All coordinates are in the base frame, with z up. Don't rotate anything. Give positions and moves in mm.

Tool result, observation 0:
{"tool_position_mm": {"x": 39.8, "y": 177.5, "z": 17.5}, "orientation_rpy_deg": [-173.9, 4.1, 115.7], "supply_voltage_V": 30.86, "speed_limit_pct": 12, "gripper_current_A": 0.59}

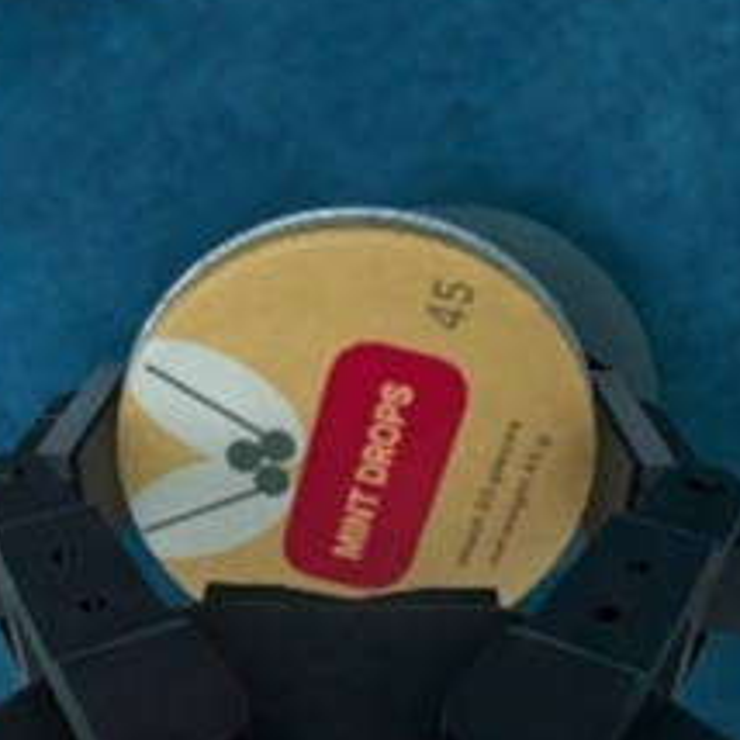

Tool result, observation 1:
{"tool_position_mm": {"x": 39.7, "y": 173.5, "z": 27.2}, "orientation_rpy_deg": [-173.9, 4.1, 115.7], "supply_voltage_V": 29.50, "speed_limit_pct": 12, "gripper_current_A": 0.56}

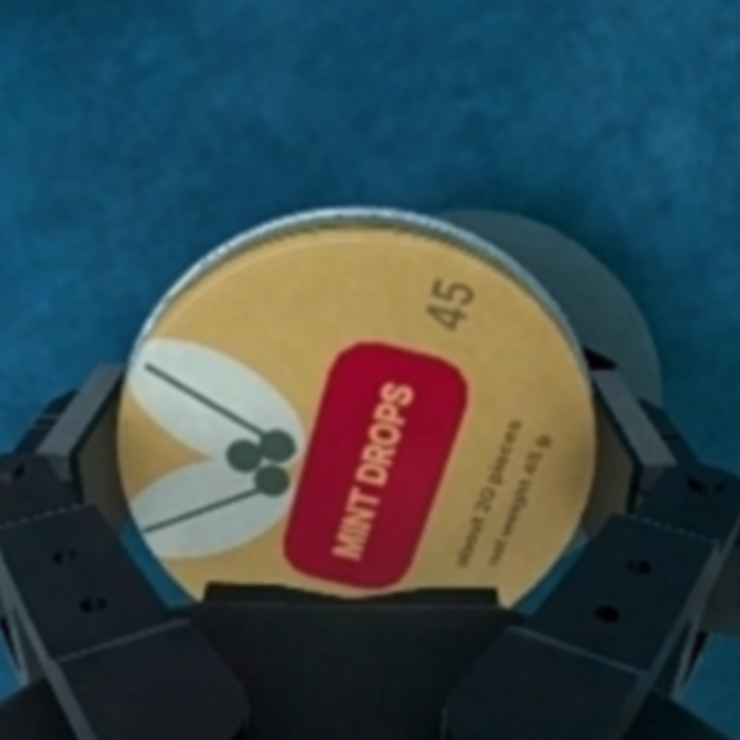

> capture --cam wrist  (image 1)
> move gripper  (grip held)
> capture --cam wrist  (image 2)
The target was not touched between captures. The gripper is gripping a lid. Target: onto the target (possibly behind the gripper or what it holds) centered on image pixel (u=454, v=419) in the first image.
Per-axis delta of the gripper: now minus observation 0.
{"x": -0.1, "y": -4.0, "z": 9.7}
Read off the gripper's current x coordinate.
39.7
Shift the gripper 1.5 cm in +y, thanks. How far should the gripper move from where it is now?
{"x": 0.0, "y": 15.0, "z": 0.0}
